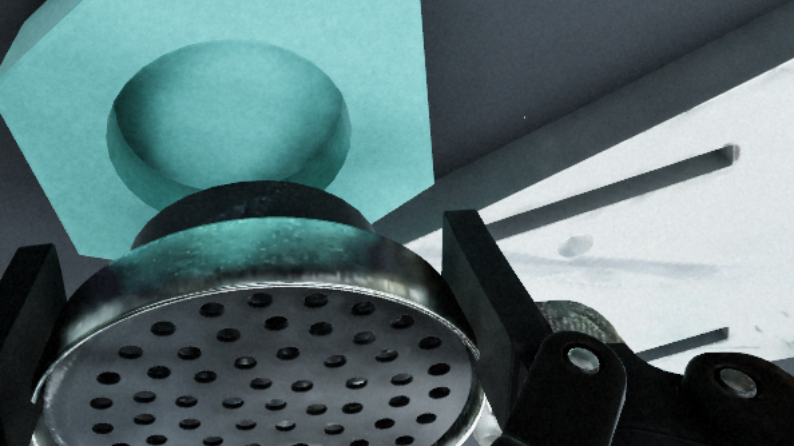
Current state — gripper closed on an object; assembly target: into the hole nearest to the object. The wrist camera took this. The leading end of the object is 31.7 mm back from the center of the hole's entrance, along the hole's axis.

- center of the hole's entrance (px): (231,142)
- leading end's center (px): (255,269)
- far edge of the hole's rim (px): (235,227)
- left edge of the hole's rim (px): (107,148)
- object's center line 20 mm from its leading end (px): (260,345)
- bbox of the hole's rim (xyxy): [106, 40, 351, 226]
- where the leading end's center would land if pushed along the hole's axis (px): (250,179)
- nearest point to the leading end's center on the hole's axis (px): (233,230)

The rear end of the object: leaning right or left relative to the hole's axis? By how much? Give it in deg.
0°

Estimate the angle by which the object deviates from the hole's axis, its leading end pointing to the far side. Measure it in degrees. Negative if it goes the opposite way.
-1

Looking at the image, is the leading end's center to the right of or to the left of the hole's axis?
right

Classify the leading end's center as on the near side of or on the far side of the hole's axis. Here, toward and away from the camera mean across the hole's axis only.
far side

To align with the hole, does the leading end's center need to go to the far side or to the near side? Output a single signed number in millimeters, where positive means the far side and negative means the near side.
-14.4
